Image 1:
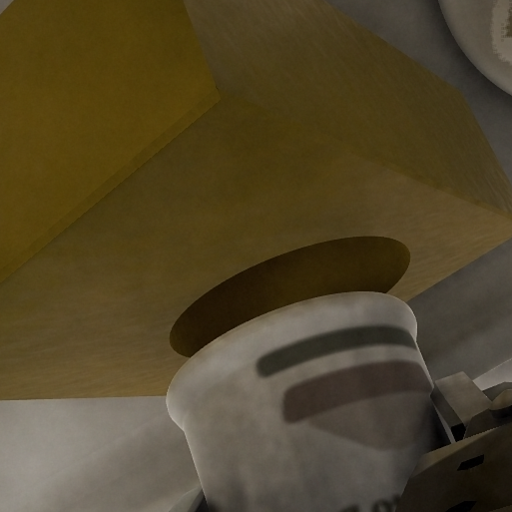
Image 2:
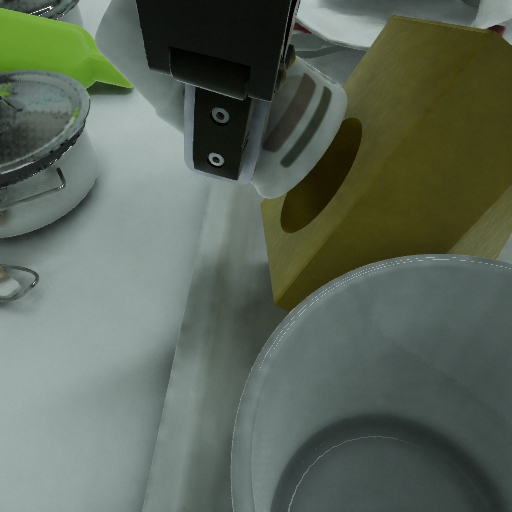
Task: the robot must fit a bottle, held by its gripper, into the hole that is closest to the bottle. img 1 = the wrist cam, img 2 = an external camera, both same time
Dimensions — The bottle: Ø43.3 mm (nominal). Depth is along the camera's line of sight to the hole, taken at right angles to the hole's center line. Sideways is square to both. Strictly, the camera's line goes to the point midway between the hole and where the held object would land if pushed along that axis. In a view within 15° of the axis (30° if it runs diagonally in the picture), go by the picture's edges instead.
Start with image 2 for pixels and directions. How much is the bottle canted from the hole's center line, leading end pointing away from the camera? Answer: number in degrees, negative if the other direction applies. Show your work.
If it were straight, the bottle would be seen about 74° from end-on
It's seen about 71° from end-on
Its tail end leans 74 - 71 = 3° closer to the camera, so its leading end points farther from the camera
Answer: 3

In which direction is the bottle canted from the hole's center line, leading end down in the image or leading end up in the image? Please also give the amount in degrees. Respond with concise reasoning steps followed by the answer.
Leading end at x=301, y=144
50 mm back along its center line: x=174, y=47
If it were straight, that would be at x=168, y=57
The difference has a component of 11.6 px up in the image
At about 3.48 px/mm, that's 11.6 / 3.48 = 3.3 mm
Its tail end leans asin(3.3 / 50) = 4° that way, so its leading end points down in the image
Answer: 4 degrees down

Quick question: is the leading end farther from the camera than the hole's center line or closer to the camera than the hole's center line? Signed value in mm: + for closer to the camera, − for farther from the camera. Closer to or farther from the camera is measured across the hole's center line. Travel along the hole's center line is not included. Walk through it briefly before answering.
Image 2: leading end at x=301, y=144, hole at x=317, y=175
Image 1: leading end at x=292, y=359, hole at x=294, y=302
Let g be the gap along the axis, d the offset away from image 2's camera, and s the offset downward in image 2
s ≈ -5.7 mm
In image 2 it looks 10.1 mm out along the axis: 0.94 g + 0.33 d + 0.01 s = 10.1
In image 1 it looks -3.6 mm across the axis (right is positive): -0.73 d + 0.68 s = -3.6
Solving: g = 10.9 mm, d = -0.4 mm
Answer: 0.4

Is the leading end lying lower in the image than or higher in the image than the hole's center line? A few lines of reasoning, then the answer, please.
Leading end at x=301, y=144, hole at x=317, y=175
Gap along the axis ≈ 10.9 mm
Pushed straight in, it lands at x=327, y=161
Its miss has a component of 17.1 px up in the image
Scale that way ≈ 2.98 px/mm
Offset = 17.1 / 2.98 = 5.7 mm
Answer: Higher
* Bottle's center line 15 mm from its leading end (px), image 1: x=322, y=442
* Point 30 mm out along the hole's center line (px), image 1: x=355, y=463
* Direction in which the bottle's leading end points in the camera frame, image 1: [-0.36, -0.81, 0.47]
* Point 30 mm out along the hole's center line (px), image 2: x=244, y=129
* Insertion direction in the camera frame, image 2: [0.84, 0.45, 0.31]
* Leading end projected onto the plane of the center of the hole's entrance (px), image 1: x=271, y=302

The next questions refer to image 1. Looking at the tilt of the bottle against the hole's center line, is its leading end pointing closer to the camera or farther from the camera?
Farther

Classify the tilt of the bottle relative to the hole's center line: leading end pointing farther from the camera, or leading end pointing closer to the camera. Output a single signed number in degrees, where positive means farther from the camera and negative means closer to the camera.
5
